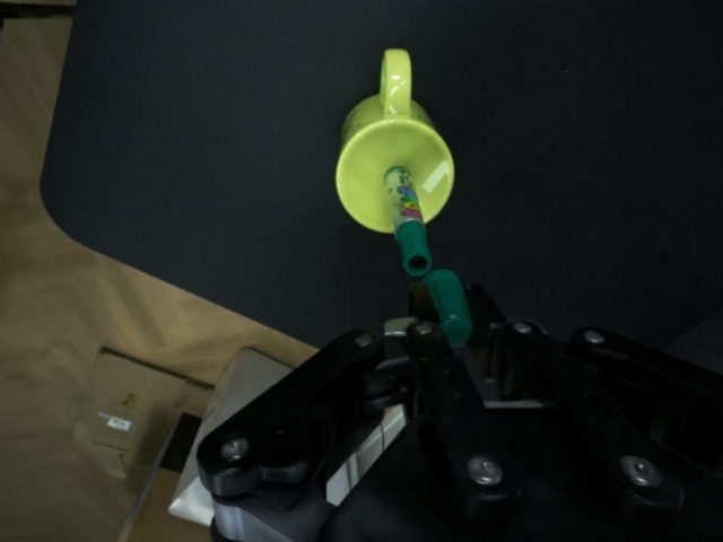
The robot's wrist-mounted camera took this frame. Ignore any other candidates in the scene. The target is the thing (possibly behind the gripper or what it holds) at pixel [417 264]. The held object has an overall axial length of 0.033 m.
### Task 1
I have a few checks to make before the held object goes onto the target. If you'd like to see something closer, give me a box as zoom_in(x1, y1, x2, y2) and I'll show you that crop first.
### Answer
zoom_in(350, 230, 510, 390)
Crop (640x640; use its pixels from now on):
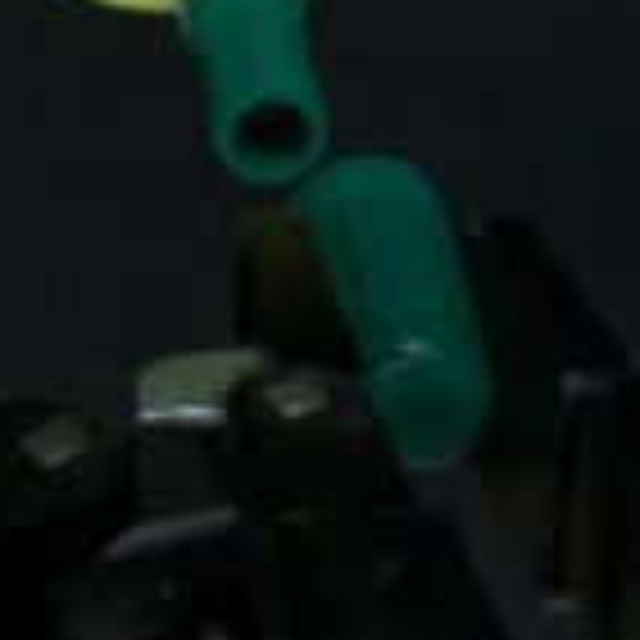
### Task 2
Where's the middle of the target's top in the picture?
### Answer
(272, 137)
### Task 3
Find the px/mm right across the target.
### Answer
8.8
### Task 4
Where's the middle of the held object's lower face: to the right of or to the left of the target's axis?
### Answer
right
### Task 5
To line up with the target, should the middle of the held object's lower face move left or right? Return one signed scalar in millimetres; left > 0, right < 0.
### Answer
7
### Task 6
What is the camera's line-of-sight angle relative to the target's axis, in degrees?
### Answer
32
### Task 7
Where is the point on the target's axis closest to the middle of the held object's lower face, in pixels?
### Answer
(291, 221)
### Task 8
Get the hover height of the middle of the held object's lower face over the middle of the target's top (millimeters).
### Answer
17
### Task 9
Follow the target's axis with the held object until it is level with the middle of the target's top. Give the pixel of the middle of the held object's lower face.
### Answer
(336, 142)
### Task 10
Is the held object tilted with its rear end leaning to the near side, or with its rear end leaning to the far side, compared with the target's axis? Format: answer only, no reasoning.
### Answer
near side
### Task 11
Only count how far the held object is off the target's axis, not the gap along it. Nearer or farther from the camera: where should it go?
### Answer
nearer
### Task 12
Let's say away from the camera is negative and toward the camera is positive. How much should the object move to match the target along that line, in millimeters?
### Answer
+3 mm
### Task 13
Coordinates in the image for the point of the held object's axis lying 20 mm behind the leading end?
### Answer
(392, 333)
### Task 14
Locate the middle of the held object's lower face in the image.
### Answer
(361, 227)
